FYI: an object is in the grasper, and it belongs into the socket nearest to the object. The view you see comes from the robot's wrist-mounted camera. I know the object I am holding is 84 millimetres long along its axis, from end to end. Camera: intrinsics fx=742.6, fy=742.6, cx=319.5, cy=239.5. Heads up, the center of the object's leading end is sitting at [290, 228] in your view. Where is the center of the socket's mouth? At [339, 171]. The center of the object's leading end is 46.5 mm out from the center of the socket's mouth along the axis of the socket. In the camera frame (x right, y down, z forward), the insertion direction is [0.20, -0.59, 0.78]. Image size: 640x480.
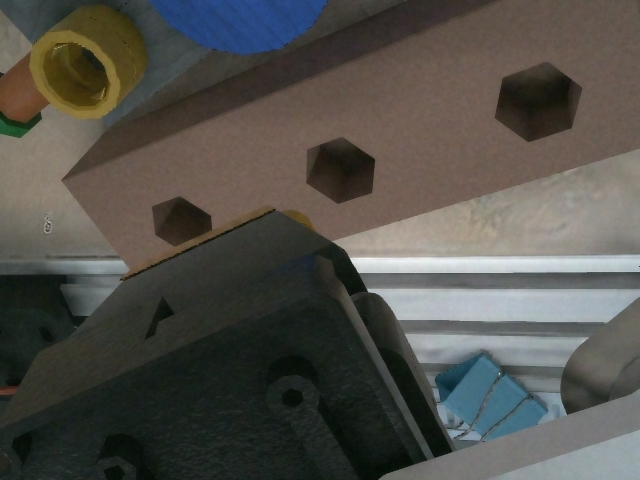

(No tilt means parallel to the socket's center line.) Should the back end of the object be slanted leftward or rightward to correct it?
It should be slanted leftward.
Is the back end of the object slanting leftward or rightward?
It slants rightward.
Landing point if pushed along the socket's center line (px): [319, 156]
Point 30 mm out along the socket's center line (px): [323, 216]
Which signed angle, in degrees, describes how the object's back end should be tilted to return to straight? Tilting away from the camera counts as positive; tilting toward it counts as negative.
+14°
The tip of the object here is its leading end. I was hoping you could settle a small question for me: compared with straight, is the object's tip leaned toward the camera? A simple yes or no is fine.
No
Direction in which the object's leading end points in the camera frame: [0.01, -0.43, 0.90]
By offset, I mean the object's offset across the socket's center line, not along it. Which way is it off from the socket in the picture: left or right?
Left
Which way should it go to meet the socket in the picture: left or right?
Right
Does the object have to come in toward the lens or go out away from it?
out
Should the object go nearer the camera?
No
